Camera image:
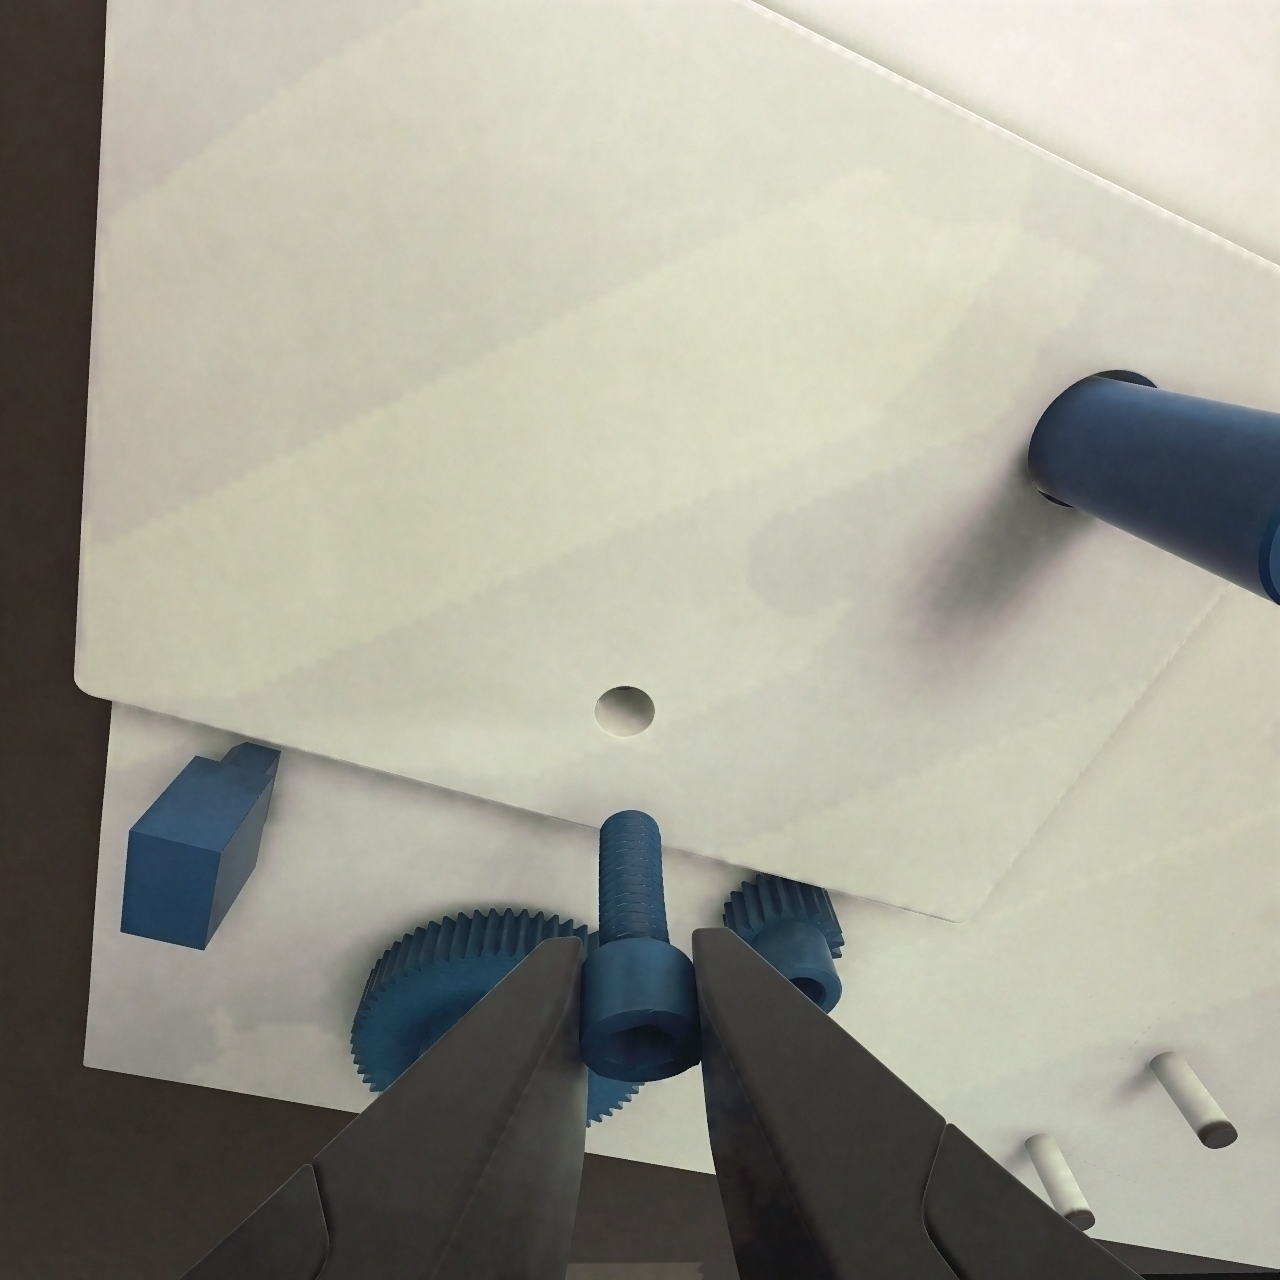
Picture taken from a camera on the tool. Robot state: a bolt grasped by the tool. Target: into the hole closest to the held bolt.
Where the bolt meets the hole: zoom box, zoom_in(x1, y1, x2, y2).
zoom_in(290, 580, 870, 1160)
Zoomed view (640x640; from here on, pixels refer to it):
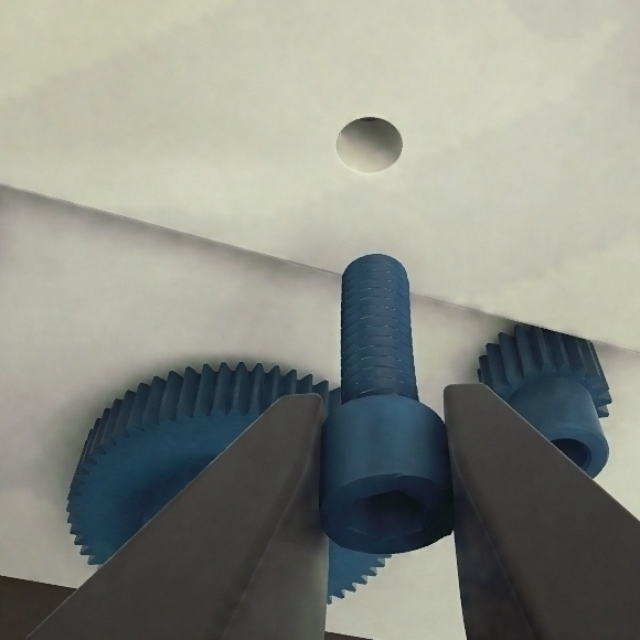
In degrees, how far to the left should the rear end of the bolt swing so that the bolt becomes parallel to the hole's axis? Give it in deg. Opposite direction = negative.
0
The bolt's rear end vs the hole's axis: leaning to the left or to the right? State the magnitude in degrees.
0°
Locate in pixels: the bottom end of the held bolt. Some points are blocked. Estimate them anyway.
[375, 278]
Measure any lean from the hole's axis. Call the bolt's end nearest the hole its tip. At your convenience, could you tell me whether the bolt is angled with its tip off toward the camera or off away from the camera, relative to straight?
Toward
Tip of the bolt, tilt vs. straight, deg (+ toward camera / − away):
4°
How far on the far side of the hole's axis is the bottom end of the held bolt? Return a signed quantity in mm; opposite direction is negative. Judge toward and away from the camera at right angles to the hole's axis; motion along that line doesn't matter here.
6
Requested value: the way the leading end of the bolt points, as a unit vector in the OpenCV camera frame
[-0.05, -0.51, 0.86]
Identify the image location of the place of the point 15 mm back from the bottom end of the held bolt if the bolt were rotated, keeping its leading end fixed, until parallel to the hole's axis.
[379, 381]
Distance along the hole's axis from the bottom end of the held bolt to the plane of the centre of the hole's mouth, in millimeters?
20 mm
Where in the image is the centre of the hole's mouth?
[369, 146]
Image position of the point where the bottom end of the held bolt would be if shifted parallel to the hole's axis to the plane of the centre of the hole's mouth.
[371, 179]
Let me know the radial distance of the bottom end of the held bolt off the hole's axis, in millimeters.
6
